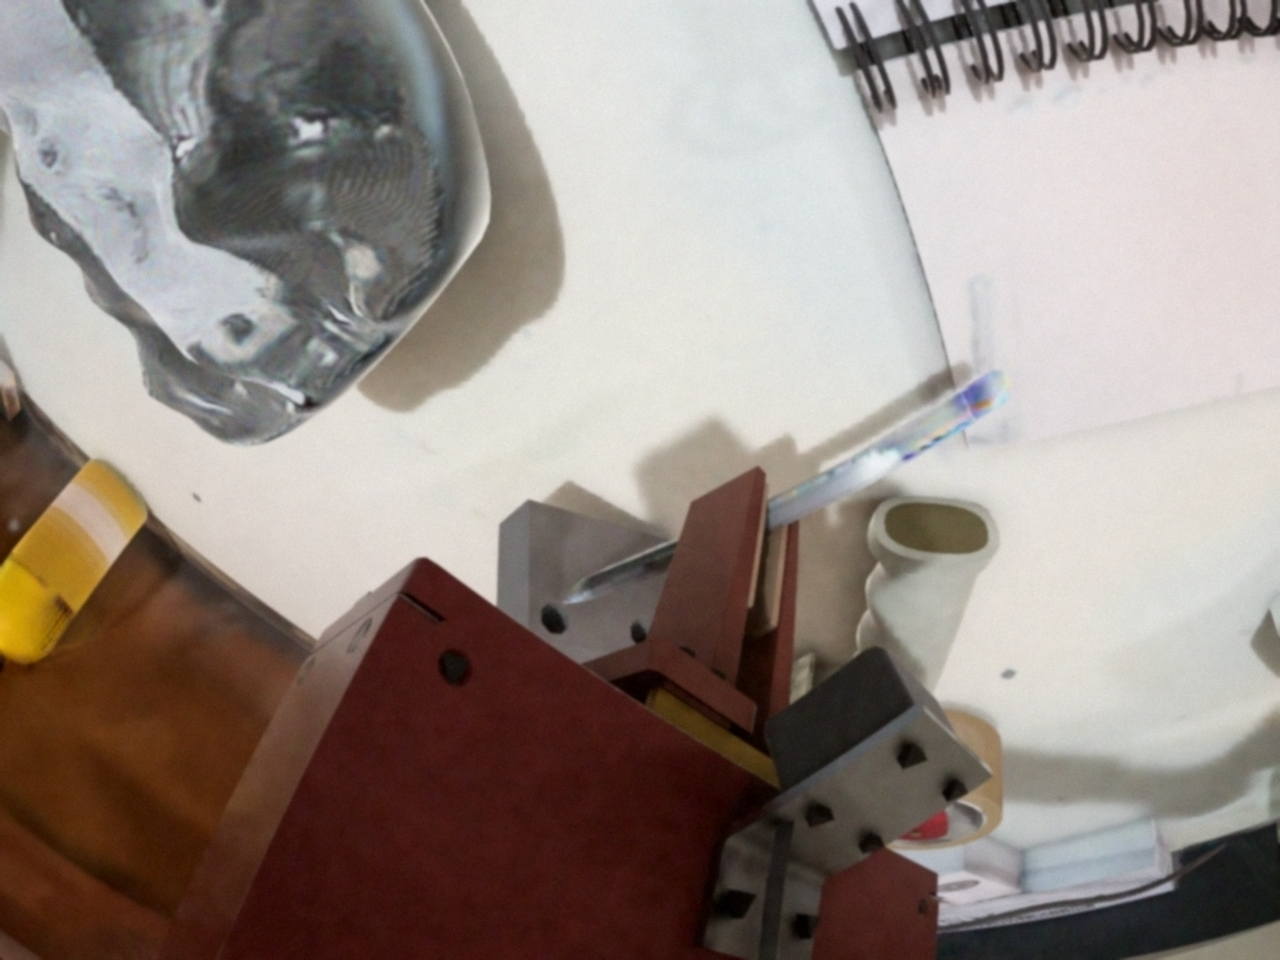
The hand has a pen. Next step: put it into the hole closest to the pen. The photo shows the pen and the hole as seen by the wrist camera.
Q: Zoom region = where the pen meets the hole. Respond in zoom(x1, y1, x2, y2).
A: zoom(520, 550, 620, 650)
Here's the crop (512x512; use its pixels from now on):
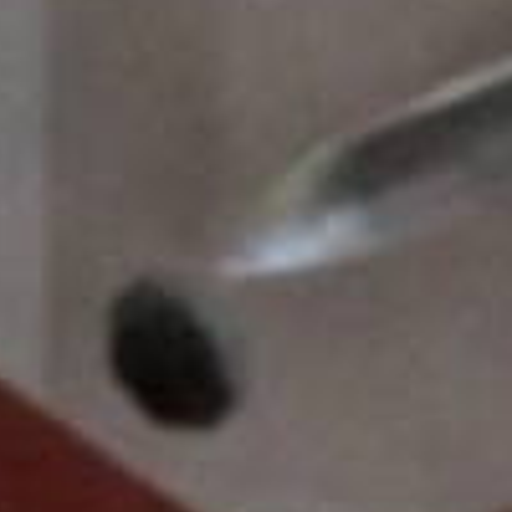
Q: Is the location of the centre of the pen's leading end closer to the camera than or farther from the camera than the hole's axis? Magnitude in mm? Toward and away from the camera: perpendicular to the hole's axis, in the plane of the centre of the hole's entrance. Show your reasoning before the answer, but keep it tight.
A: Leading end at [213, 262], hole at [179, 350]
Gap along the axis ≈ 3.6 mm
Pushed straight in, it lands at [185, 278]
Its miss has a component of 40.3 px farther from the camera
Scale that way ≈ 12.08 px/mm
Offset = 40.3 / 12.08 = 3.3 mm
=> farther, 3.3 mm
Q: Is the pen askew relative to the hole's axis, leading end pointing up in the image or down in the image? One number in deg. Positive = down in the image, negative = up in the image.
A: -4
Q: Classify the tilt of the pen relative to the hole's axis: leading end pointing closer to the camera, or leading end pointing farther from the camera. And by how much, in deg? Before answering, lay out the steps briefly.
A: If it were straight, the pen would be seen about 38° from end-on
It's seen about 41° from end-on
Its back end leans 41 - 38 = 3° farther from the camera, so its leading end points closer to the camera
=> closer, 3°
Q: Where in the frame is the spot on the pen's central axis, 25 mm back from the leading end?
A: [461, 148]
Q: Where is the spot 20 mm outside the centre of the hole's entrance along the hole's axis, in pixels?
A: [349, 258]
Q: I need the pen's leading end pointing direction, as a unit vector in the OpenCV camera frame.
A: [-0.68, 0.40, 0.61]
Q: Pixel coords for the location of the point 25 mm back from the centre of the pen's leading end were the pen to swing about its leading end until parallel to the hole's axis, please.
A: [433, 134]
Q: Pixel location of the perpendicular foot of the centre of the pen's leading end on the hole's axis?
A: [208, 335]
